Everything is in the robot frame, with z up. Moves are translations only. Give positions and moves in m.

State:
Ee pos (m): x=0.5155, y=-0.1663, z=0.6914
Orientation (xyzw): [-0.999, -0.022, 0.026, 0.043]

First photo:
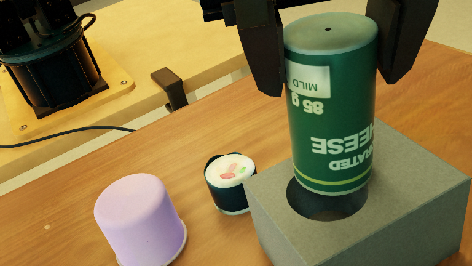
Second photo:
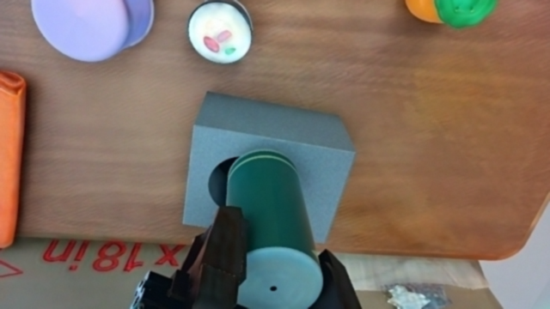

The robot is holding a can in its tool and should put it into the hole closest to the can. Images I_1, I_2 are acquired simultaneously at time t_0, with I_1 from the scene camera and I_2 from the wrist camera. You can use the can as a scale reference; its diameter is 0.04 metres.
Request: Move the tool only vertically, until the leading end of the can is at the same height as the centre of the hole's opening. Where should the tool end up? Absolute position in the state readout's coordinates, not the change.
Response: x=0.5155, y=-0.1663, z=0.6892
